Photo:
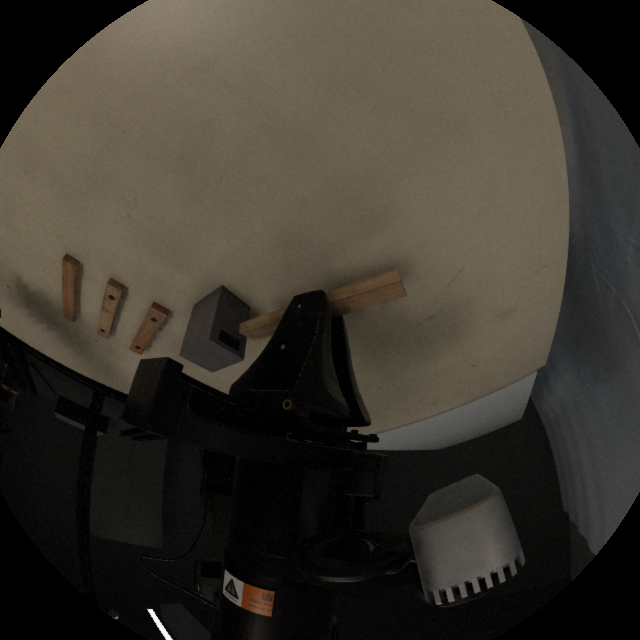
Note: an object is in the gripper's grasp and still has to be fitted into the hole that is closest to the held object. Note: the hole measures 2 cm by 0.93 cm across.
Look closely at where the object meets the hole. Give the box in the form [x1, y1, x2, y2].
[200, 280, 300, 380]
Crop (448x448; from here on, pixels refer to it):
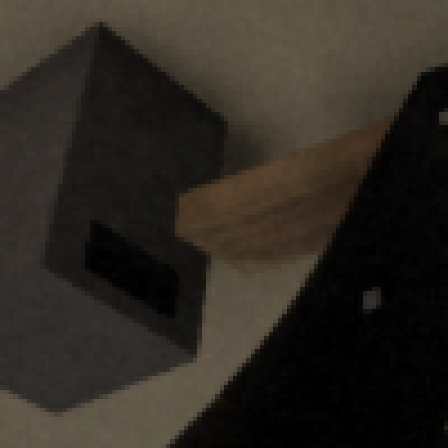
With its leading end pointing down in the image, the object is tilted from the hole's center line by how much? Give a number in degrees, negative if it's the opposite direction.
-6
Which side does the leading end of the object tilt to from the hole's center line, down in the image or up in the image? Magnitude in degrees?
Up, 6°
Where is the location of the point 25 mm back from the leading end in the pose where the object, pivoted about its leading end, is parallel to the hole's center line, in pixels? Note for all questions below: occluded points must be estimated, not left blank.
(333, 179)
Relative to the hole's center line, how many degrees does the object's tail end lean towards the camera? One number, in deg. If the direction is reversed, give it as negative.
-1
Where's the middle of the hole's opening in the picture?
(133, 270)
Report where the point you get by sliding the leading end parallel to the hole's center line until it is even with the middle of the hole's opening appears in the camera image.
(154, 264)
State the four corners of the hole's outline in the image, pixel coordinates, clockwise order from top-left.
(92, 217), (180, 273), (173, 321), (82, 266)
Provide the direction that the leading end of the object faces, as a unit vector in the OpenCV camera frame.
[-0.89, 0.27, 0.36]
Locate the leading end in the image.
(213, 236)
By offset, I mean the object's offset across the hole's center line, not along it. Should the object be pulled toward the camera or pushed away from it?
pulled
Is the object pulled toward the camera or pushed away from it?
pushed
